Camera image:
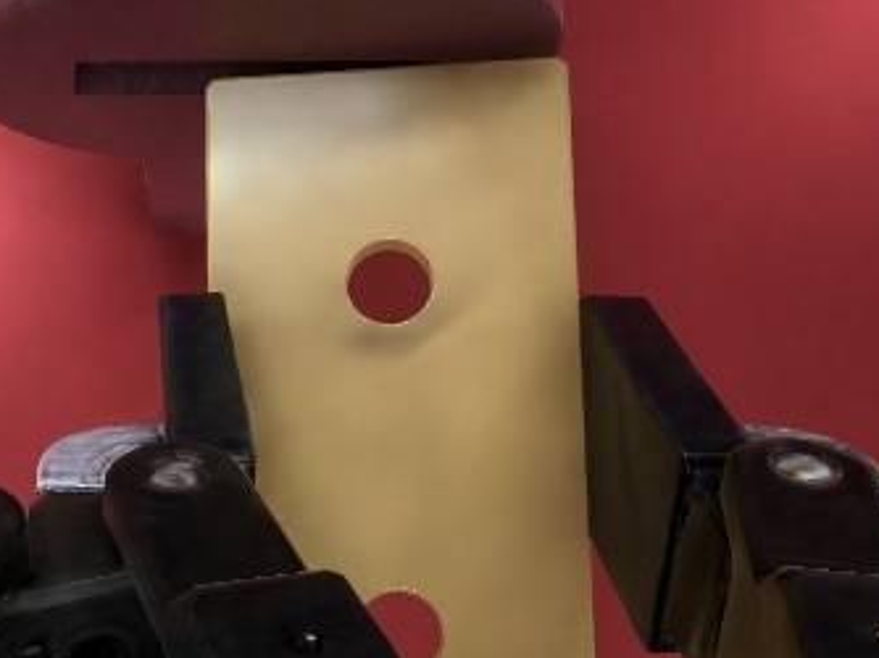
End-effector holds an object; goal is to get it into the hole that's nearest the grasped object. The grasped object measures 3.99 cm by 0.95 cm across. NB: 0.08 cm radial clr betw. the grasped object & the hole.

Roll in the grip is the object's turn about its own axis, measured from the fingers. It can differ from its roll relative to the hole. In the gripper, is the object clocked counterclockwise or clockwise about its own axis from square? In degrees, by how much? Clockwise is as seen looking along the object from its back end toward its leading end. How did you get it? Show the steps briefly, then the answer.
Across its leading end, its midline runs from (209, 92) to (562, 70)
Square in the fingers, that would run from (208, 82) to (556, 80)
So it's rolled about 10° counterclockwise
Answer: counterclockwise, 10 deg
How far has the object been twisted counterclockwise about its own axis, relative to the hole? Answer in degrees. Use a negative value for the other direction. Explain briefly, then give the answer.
Across its leading end, its midline runs from (209, 92) to (562, 70)
Matched to the hole, that would run from (209, 79) to (554, 82)
So it's rolled about 12° counterclockwise
Answer: 12
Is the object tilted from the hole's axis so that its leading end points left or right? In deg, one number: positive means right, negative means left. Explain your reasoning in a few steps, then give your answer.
Leading end at (382, 81)
50 mm back along its center line: (395, 518)
If it were straight, that would be at (401, 518)
The difference has a component of 6.3 px left
At about 9.22 px/mm, that's 6.3 / 9.22 = 0.7 mm
Its back end leans asin(0.7 / 50) = 1° that way, so its leading end points right
Answer: 1
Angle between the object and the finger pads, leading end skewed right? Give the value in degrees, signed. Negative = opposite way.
0
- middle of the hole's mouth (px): (253, 78)
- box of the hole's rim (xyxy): [74, 60, 442, 95]
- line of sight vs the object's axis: 70 deg
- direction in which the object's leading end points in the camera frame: [0.00, -0.99, 0.13]
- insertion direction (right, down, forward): [-0.02, -0.99, 0.13]
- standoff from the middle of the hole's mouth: 1.6 mm
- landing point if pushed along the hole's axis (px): (382, 68)
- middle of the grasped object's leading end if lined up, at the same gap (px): (253, 91)
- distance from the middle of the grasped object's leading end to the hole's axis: 14.7 mm
